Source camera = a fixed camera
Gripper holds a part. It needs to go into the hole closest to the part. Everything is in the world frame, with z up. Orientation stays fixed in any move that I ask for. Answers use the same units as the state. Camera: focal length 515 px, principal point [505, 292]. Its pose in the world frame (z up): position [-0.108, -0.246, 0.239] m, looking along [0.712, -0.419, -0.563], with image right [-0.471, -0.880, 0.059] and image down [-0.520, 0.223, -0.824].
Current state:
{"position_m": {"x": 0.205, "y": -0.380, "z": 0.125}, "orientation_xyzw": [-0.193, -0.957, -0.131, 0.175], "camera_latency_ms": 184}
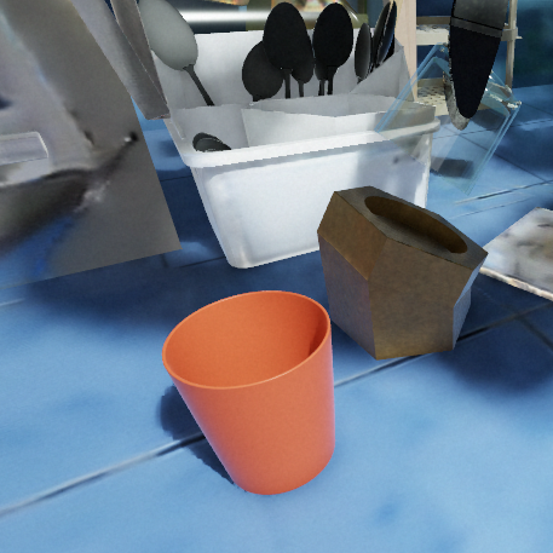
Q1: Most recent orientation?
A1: [-0.193, -0.957, -0.131, 0.175]
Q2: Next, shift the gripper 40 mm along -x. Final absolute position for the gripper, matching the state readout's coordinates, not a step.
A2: {"x": 0.165, "y": -0.380, "z": 0.125}
